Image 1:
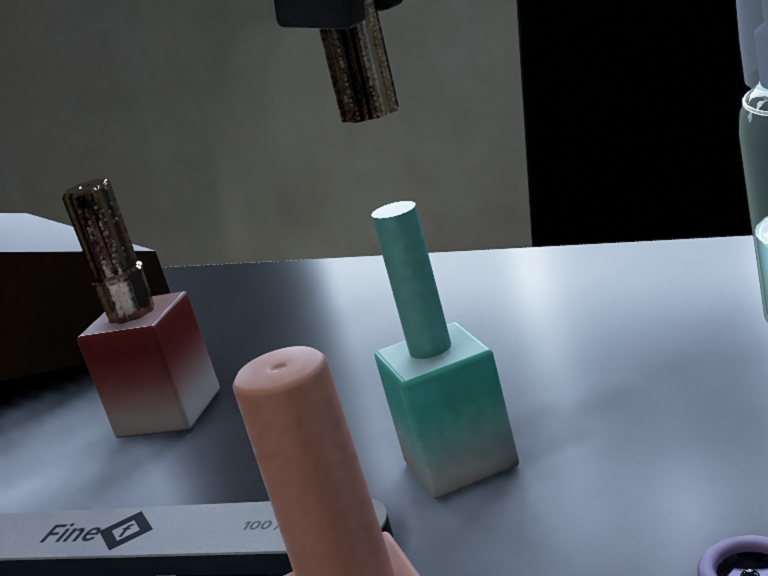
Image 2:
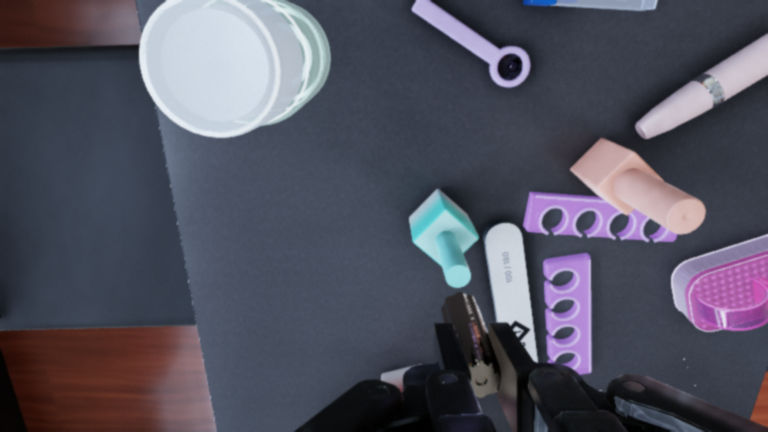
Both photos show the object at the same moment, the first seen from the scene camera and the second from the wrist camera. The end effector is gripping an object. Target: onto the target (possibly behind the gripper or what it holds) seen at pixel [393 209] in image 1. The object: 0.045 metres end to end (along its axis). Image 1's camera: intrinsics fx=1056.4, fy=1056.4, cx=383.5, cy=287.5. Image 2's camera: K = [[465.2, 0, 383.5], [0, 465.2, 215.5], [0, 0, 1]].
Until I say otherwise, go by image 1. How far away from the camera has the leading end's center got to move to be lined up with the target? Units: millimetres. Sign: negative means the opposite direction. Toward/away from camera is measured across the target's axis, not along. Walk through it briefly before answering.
Image 1: leading end at (370, 113), target at (393, 209)
Image 2: leading end at (459, 308), target at (458, 276)
Let g be the gap along the axis, d the offset away from image 1's camera, and s the offset to the right in image 1
s ≈ 0.6 mm
In image 1 it looks 25.0 mm out along the axis: 0.96 g + 0.28 d = 25.0
In image 2 it looks -3.6 mm across the axis (right is positive): -0.97 d - 0.24 s = -3.6
Solving: g = 25.0 mm, d = 3.6 mm
Final answer: -3.6
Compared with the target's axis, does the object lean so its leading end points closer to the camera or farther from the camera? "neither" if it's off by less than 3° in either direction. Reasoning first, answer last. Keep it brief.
If it were straight, the object would be seen about 79° from end-on
It's seen about 78° from end-on
Its back end leans 79 - 78 = 1° closer to the camera, so its leading end points farther from the camera
Final answer: neither
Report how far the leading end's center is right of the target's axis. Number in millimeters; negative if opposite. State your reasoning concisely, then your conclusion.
Leading end at (370, 113), target at (393, 209)
Gap along the axis ≈ 25.0 mm
Pushed straight on, it lands at (394, 205)
Its miss has a component of 2.2 px right
Scale that way ≈ 3.83 px/mm
Offset = 2.2 / 3.83 = 0.6 mm
Final answer: 0.6
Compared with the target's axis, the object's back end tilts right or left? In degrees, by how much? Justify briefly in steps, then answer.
Leading end at (370, 113)
20 mm back along its center line: (352, 35)
If it were straight, that would be at (349, 36)
The difference has a component of 2.1 px right
At about 4.03 px/mm, that's 2.1 / 4.03 = 0.5 mm
Its back end leans asin(0.5 / 20) = 1° that way, so its leading end points left
Final answer: Right, 1°
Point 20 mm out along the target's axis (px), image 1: (373, 136)
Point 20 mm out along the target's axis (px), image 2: (465, 299)
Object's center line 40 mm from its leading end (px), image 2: (478, 371)
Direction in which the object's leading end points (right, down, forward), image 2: [0.00, -0.33, 0.94]
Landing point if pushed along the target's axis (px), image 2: (450, 279)
